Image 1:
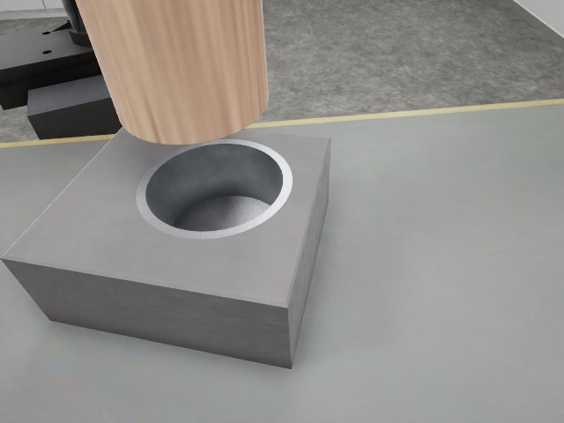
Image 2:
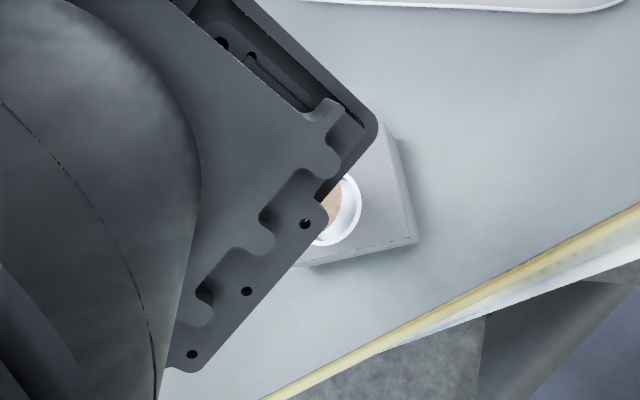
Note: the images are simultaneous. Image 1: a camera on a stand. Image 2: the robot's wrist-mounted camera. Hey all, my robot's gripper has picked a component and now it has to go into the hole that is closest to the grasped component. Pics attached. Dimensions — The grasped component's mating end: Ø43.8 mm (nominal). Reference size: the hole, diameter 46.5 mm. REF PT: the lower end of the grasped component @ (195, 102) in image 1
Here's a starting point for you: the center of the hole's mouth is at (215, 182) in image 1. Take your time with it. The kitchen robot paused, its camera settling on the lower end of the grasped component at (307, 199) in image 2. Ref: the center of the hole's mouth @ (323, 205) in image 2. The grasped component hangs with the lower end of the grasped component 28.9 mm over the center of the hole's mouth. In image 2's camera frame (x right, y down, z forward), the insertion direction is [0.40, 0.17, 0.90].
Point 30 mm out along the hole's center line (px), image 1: (198, 102)
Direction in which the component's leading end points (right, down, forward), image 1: [0.04, 0.71, 0.70]
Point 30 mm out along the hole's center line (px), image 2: (303, 197)
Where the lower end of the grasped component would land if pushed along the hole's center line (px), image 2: (326, 207)
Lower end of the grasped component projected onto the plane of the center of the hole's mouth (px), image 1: (211, 178)
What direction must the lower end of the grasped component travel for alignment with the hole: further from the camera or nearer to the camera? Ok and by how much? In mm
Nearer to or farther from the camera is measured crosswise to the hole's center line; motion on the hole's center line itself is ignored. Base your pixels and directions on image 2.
Further, 3 mm
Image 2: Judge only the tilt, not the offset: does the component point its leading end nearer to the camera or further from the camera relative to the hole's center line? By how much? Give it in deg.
Nearer, 1°
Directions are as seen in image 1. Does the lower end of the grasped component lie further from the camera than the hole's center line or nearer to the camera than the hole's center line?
Further
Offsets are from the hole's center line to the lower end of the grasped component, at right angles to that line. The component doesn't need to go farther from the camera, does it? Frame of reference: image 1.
No, it doesn't.
